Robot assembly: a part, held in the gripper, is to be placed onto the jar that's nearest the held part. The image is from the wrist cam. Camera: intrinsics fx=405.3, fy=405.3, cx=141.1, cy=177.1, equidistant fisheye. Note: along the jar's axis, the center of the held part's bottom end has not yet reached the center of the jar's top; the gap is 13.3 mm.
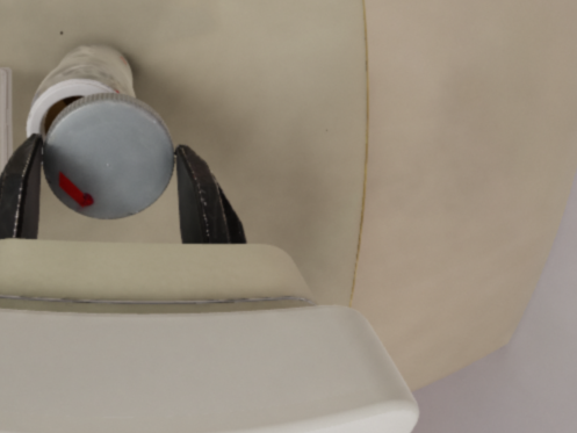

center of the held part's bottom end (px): (108, 154)
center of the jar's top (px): (78, 134)
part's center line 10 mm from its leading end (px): (108, 165)
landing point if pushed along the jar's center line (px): (109, 142)
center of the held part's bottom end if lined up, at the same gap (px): (75, 145)

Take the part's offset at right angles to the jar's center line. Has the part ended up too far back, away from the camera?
Yes

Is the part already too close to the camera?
No
